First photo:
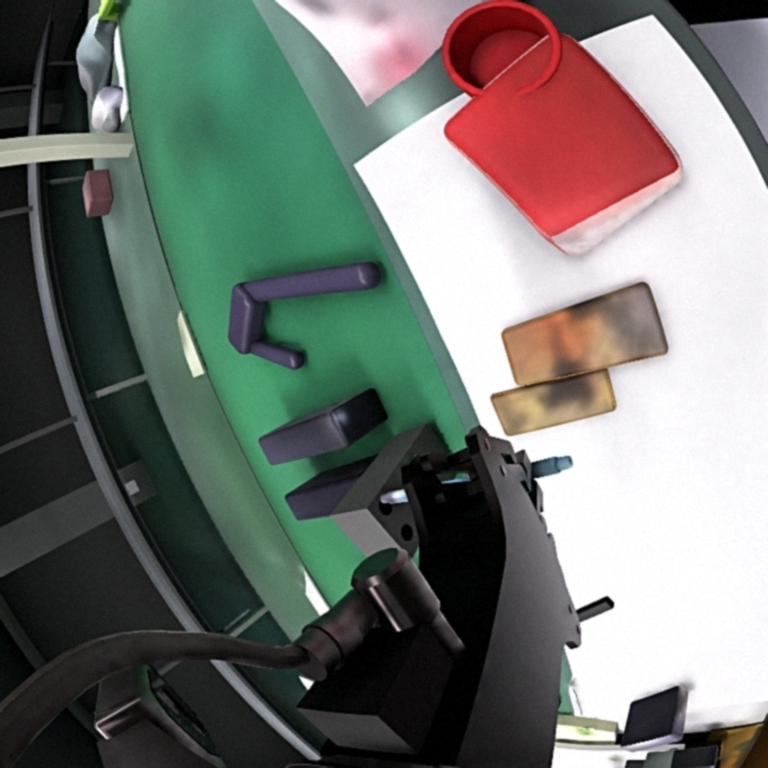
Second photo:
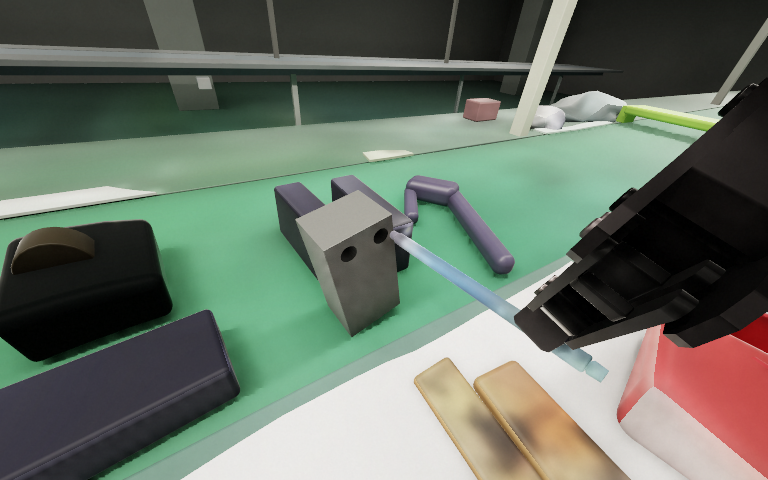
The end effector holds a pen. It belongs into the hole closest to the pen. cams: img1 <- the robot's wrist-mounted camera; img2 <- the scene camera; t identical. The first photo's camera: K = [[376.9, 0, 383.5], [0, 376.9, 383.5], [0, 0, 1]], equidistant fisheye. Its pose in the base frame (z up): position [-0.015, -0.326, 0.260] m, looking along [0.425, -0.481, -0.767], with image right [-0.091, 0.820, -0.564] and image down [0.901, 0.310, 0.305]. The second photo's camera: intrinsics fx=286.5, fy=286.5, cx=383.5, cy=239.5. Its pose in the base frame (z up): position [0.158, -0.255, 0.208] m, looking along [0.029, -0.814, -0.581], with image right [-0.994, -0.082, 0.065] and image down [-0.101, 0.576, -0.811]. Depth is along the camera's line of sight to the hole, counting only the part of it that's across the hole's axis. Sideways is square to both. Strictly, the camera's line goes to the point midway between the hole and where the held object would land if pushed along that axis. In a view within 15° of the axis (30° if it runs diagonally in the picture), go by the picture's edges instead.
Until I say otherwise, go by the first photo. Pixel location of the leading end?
(383,498)

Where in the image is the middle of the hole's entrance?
(385,506)

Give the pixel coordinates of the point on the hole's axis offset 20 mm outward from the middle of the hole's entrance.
(406,502)

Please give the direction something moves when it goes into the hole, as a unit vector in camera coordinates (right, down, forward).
[-0.67, 0.37, 0.64]

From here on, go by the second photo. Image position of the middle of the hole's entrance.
(380,236)

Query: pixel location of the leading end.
(392,234)

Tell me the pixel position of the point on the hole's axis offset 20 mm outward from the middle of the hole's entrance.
(398,251)

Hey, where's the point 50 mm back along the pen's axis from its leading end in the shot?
(445,269)

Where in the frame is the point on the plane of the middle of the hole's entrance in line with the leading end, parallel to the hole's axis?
(388,231)

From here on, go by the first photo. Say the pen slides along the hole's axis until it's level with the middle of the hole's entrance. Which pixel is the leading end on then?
(379,499)

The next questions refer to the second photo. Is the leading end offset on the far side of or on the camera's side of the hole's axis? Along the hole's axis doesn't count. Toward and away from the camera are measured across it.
Far side

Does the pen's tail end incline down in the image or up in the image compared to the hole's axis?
Up

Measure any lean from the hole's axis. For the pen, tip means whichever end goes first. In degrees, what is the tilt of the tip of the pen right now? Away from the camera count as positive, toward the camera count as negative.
+4.7°

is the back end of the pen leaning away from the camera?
no

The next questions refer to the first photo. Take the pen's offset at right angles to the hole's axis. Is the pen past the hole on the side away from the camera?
No

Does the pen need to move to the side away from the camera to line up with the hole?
Yes

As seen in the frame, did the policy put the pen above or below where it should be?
Above
